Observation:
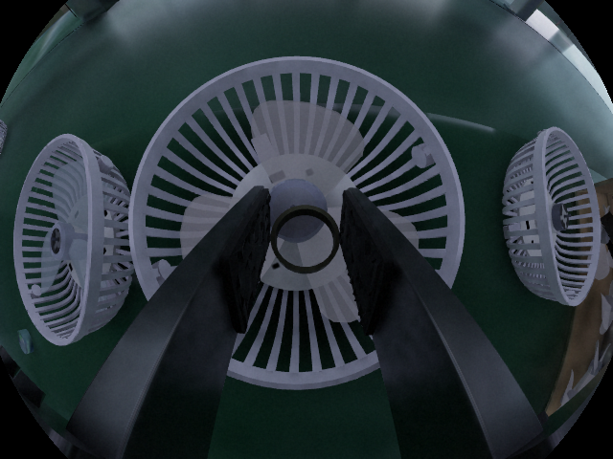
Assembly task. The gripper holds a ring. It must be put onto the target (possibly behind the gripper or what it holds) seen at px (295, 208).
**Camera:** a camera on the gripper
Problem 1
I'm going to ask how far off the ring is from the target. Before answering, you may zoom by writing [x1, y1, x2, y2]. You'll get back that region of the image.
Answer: [140, 130, 380, 370]
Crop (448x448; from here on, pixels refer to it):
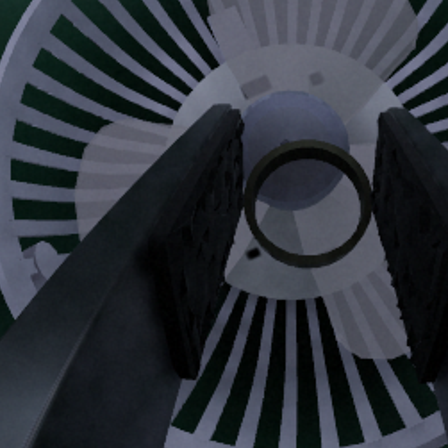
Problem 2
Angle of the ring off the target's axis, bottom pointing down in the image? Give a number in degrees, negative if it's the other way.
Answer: +13
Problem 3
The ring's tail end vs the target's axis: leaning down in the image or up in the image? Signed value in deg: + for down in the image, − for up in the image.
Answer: -13
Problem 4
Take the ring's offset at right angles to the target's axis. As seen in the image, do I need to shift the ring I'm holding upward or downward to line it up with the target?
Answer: upward
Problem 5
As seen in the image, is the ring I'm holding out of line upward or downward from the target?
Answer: downward
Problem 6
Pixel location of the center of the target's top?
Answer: x=289, y=146
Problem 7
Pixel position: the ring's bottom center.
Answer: x=307, y=208
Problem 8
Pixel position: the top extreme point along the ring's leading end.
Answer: x=307, y=151
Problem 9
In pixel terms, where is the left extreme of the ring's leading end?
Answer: x=247, y=207
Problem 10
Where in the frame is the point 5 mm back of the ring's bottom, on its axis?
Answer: x=308, y=202
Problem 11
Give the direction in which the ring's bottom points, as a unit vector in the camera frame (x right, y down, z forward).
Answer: [-0.02, 0.31, 0.95]
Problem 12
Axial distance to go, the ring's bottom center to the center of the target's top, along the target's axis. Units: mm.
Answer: Unclear from nearly end-on: roughly 0 to 11 mm. A look from the side would help.
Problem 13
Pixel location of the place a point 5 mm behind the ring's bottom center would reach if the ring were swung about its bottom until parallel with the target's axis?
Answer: x=308, y=207
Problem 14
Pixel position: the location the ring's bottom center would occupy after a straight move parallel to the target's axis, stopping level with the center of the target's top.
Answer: x=307, y=208
